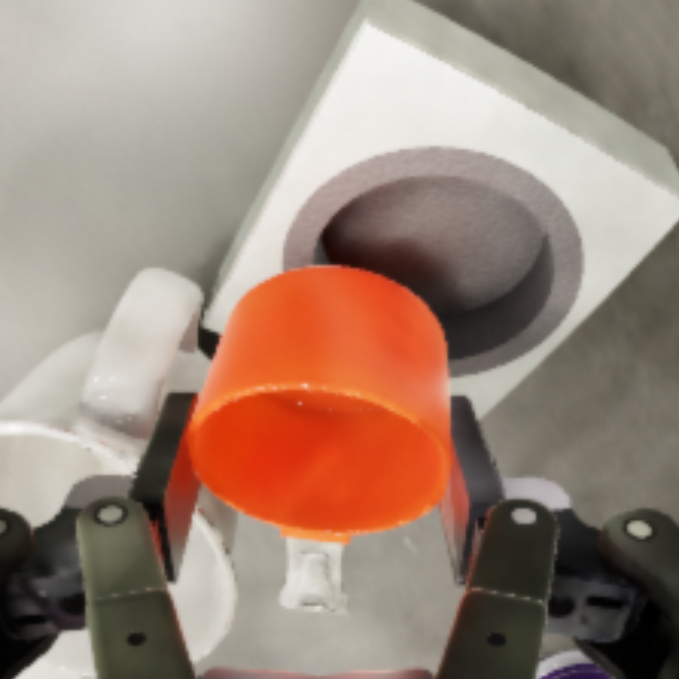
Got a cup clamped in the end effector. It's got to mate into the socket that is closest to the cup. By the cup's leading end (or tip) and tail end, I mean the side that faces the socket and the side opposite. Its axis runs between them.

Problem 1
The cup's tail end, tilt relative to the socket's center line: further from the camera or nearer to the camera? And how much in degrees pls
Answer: 0°
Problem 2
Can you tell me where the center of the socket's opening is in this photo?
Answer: (433, 278)
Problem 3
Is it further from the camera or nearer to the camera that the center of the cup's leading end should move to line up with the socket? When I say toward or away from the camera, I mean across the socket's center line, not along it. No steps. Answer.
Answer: Nearer
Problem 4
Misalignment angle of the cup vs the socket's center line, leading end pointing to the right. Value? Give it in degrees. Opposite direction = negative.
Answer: 0
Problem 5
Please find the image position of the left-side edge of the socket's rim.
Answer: (311, 271)
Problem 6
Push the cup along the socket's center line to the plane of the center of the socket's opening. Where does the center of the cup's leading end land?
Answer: (340, 311)
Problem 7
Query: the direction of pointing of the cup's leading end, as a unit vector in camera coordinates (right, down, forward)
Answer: [0.15, -0.63, 0.76]
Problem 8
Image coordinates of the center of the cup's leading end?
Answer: (335, 344)
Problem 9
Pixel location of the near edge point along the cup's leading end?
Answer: (336, 261)
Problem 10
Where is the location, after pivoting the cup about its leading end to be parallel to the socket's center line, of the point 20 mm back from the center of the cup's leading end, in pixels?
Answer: (326, 412)
